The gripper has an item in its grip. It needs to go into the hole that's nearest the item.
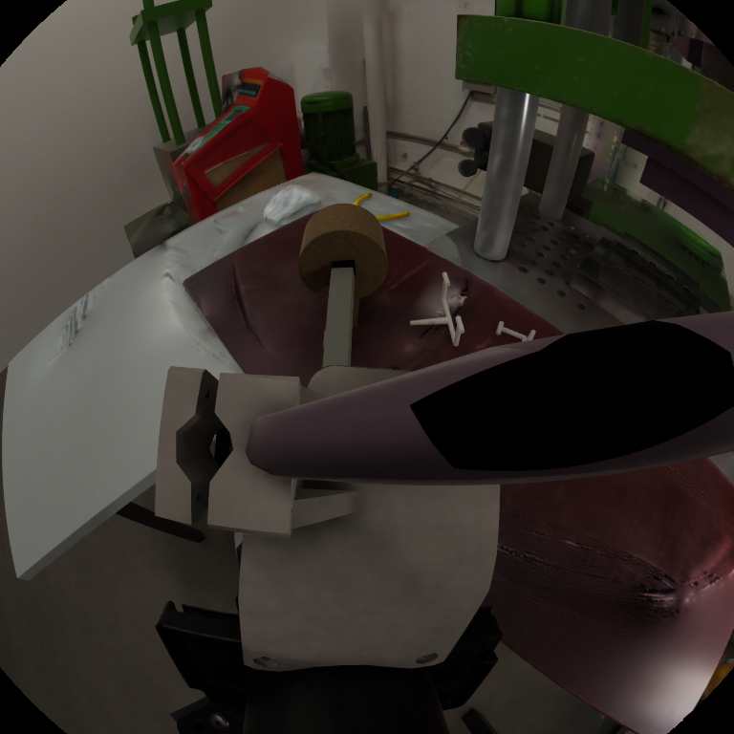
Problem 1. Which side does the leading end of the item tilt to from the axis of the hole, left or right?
right
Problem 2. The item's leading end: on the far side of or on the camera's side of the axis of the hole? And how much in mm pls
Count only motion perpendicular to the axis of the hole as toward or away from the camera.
0 mm
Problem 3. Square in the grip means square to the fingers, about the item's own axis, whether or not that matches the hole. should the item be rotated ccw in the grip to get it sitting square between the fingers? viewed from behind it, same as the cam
no
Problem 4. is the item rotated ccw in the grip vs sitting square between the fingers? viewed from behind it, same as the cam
yes
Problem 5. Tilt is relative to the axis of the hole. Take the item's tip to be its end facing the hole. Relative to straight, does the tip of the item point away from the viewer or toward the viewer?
toward
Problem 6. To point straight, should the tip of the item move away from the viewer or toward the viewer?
away
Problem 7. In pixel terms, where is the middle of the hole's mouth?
(342, 268)
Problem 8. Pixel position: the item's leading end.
(343, 272)
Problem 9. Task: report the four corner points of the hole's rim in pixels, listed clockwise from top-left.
(329, 261), (354, 259), (355, 275), (331, 277)
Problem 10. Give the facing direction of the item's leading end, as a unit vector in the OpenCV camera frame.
[0.02, -0.93, 0.38]
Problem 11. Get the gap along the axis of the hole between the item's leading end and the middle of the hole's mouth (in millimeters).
5 mm
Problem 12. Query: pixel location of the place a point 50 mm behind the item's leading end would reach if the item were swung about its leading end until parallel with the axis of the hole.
(342, 324)
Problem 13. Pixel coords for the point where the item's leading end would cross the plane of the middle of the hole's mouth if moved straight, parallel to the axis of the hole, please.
(343, 268)
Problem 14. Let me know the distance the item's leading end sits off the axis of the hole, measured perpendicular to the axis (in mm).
0 mm
